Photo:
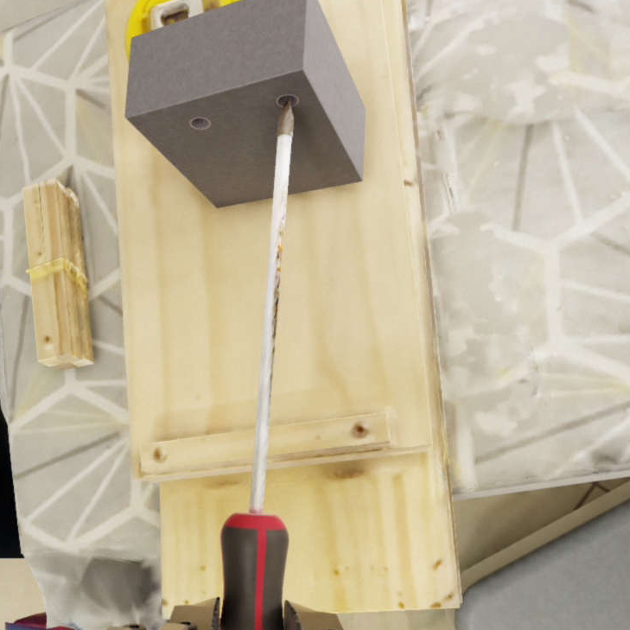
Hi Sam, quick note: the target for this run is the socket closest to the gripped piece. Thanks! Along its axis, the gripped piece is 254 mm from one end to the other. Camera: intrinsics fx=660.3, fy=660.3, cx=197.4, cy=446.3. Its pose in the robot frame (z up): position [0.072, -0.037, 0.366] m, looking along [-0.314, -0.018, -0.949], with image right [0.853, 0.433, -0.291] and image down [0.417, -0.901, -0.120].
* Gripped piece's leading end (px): [287, 102]
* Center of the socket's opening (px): [287, 101]
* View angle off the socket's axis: 56.1°
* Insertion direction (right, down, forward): [0.07, -0.99, 0.11]
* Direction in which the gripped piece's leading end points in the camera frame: [0.05, -1.00, 0.03]
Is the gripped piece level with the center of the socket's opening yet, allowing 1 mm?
Yes
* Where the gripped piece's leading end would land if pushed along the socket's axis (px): [287, 100]
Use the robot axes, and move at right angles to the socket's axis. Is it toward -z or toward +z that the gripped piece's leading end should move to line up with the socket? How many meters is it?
-z, 0.0004 m
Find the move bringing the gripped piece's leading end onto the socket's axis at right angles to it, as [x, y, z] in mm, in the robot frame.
[0.0, 0.0, -0.4]
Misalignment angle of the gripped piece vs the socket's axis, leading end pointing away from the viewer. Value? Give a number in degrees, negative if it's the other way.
-4.4
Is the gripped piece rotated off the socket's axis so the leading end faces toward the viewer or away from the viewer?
Toward
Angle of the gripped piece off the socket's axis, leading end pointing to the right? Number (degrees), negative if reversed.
-0.2
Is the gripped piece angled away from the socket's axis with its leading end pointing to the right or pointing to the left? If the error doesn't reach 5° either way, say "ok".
ok
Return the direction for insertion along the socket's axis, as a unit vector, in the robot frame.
[-0.39, 0.92, 0.00]
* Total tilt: 4.4°
